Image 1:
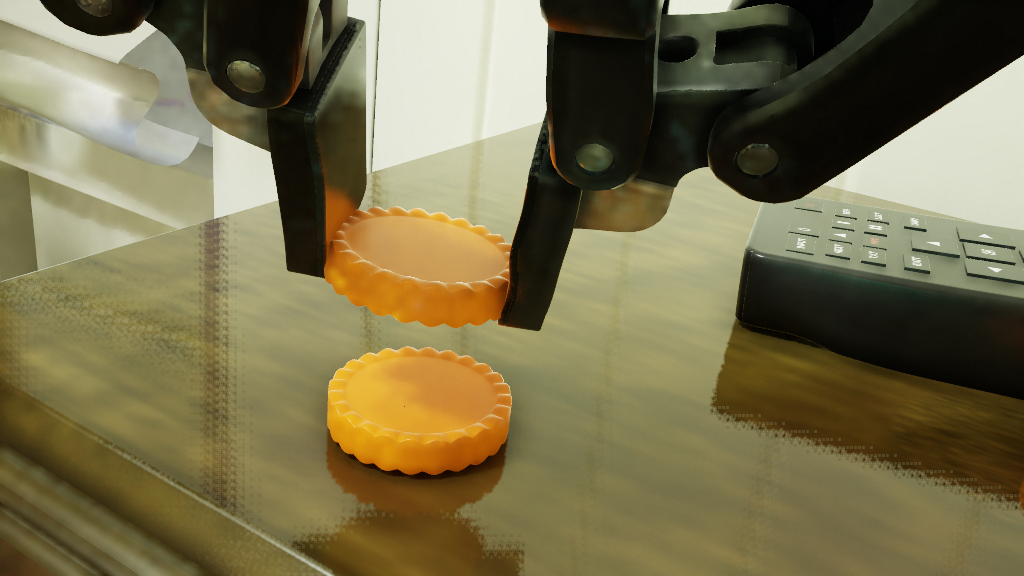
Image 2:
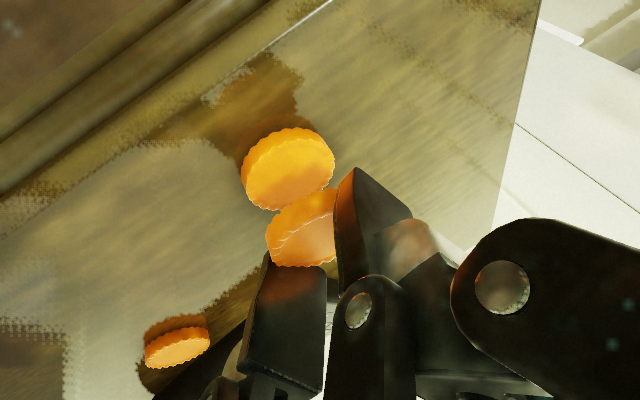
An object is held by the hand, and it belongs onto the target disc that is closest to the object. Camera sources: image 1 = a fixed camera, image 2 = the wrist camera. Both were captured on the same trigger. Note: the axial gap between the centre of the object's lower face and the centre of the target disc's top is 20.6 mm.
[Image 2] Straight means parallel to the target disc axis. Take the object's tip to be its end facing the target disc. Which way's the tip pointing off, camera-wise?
Toward the camera.
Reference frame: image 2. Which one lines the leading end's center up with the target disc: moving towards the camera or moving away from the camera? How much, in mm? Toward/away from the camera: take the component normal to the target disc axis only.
Away, 1.5 mm
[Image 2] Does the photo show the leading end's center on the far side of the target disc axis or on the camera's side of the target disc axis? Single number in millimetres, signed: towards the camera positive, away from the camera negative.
1.5
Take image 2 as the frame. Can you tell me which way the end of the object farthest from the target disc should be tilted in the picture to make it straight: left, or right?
Right
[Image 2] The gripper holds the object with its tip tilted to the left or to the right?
The tip is tilted to the right.
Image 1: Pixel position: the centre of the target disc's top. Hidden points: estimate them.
(421, 388)
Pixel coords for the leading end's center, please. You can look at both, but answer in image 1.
(420, 282)
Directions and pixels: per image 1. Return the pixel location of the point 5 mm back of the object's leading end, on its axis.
(425, 254)
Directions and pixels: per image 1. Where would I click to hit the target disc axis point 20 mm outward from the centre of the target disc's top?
(428, 284)
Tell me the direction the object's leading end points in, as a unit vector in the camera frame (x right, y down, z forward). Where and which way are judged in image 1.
[-0.21, 0.89, 0.40]
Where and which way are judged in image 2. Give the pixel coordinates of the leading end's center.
(317, 221)
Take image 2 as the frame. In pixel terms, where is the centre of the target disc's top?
(292, 178)
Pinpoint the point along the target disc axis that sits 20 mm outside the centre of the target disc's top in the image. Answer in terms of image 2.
(316, 223)
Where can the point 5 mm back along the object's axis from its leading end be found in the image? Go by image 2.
(323, 235)
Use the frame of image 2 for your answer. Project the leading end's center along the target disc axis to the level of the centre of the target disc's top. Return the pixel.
(292, 175)
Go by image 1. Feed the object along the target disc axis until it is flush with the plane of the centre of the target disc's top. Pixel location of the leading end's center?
(413, 390)
